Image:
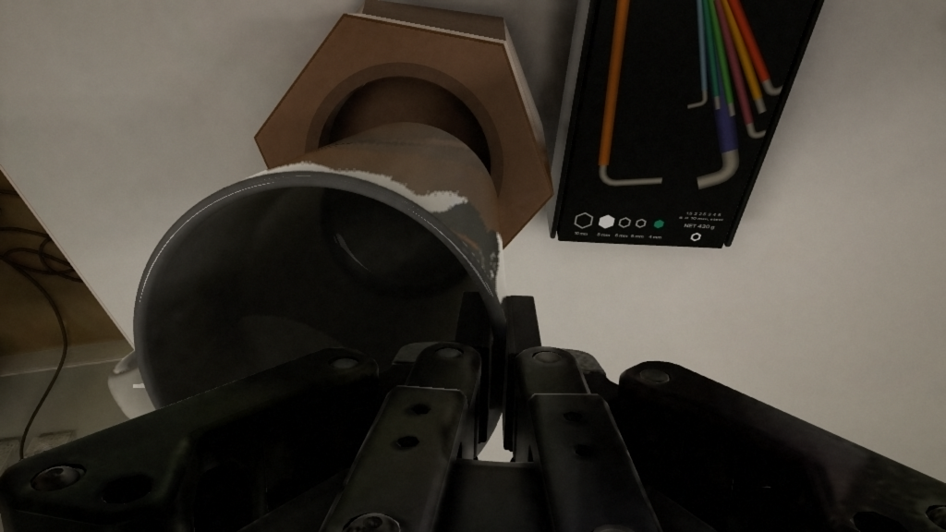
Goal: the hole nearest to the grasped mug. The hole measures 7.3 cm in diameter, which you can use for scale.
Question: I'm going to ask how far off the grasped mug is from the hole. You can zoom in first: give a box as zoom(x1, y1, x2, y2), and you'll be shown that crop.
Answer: zoom(230, 0, 670, 440)
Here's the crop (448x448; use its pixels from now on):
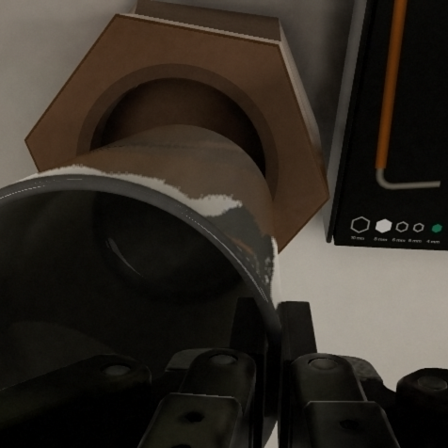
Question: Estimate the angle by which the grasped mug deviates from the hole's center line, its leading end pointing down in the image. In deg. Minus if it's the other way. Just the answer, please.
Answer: 0
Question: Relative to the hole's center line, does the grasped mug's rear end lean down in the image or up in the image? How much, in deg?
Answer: 0 deg
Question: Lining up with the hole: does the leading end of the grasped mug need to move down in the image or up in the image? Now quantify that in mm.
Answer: 13 mm up
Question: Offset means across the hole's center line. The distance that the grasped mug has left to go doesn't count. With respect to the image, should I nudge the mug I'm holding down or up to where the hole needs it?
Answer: up
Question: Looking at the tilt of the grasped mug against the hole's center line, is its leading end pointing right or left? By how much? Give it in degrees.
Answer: 0 deg
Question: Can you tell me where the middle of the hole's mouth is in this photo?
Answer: (176, 169)
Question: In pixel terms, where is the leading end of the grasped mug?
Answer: (182, 217)
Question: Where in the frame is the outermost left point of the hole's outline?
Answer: (88, 168)
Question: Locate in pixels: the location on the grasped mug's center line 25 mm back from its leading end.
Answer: (171, 235)
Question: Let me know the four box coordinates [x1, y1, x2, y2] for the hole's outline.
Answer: [89, 77, 265, 254]
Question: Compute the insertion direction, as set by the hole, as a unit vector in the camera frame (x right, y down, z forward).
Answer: [0.07, -0.33, 0.94]
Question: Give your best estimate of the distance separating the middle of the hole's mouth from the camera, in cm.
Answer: 30.3 cm
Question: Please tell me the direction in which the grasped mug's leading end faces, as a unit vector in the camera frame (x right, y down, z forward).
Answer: [0.07, -0.33, 0.94]
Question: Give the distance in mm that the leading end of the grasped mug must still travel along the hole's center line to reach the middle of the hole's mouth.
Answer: Unclear from nearly end-on: about 8 to 39 mm. A side view would help.
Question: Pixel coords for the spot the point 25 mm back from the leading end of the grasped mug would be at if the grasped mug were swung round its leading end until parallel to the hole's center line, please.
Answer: (171, 235)
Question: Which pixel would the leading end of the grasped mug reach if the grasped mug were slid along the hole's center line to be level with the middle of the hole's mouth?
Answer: (192, 200)
